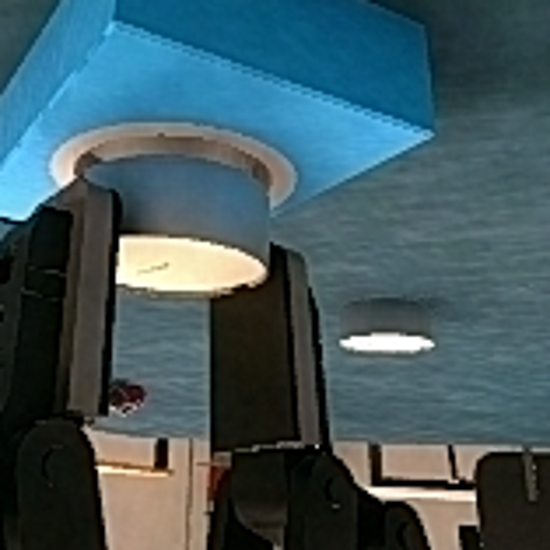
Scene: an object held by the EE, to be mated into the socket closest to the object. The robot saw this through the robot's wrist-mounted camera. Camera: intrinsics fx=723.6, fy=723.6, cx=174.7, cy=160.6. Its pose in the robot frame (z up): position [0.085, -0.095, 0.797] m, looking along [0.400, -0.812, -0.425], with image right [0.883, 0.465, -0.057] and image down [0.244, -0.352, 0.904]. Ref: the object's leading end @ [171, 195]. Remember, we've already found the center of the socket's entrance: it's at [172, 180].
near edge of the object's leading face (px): [174, 153]
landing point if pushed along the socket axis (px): [173, 176]
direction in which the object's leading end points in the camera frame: [0.06, -0.90, 0.42]
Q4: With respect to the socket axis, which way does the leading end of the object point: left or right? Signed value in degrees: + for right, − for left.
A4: 0
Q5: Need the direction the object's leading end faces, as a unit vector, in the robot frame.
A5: [0.00, 0.00, -1.00]
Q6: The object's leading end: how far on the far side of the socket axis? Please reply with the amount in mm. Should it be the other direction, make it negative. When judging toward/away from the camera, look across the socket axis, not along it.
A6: -1.9
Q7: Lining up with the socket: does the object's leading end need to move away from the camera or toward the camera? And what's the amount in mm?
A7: away, 1.9 mm
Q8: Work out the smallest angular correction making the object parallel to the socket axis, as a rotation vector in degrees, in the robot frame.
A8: [0, 0, 0]
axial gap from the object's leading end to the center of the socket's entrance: 4.1 mm
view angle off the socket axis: 66 degrees
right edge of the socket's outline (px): [271, 186]
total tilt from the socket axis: 0 degrees
